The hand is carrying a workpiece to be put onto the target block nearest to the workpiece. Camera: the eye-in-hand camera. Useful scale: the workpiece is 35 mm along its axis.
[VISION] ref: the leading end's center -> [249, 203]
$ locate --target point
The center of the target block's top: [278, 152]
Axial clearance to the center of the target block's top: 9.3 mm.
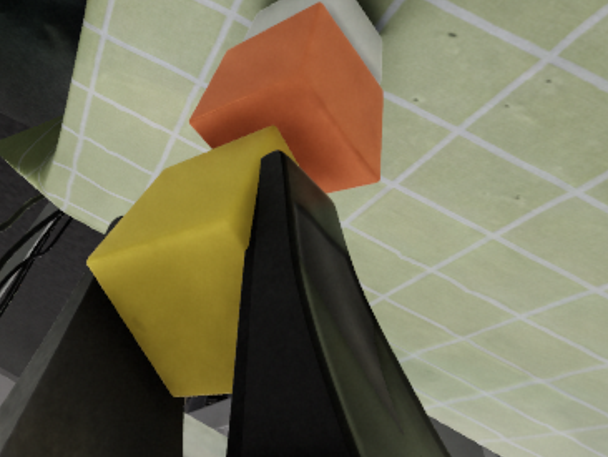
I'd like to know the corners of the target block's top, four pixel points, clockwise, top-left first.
[184, 122], [299, 73], [382, 184], [263, 210]
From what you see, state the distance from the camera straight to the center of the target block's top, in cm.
10.8 cm
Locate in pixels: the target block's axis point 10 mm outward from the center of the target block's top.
[270, 183]
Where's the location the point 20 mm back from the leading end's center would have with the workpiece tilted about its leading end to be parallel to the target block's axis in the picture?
[225, 279]
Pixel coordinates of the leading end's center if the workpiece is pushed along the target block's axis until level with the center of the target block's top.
[257, 175]
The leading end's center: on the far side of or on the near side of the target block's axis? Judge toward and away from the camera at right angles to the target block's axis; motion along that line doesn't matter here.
far side
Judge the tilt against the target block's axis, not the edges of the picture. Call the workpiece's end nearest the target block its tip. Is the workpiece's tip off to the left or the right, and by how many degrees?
The right, 4°
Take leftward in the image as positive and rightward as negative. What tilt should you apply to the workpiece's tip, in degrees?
4°
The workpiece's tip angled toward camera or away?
away
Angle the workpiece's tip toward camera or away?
toward
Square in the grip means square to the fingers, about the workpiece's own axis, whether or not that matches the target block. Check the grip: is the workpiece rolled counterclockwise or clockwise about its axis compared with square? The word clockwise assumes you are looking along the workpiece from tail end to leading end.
clockwise
